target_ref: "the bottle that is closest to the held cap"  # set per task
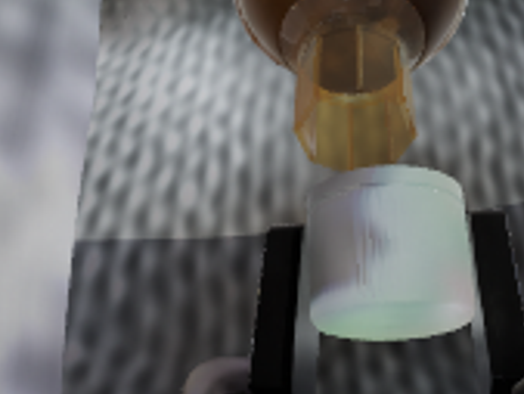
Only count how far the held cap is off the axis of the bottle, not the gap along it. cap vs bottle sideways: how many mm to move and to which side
5.4 mm, left
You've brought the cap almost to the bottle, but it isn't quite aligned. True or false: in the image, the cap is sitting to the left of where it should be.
False
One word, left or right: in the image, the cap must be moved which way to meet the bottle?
left
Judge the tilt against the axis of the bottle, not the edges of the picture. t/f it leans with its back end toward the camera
false
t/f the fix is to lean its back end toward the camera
true
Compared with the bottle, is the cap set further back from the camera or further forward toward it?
Further back
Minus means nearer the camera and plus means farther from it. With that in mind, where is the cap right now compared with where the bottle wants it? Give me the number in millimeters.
+1.6 mm
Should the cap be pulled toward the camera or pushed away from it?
pulled
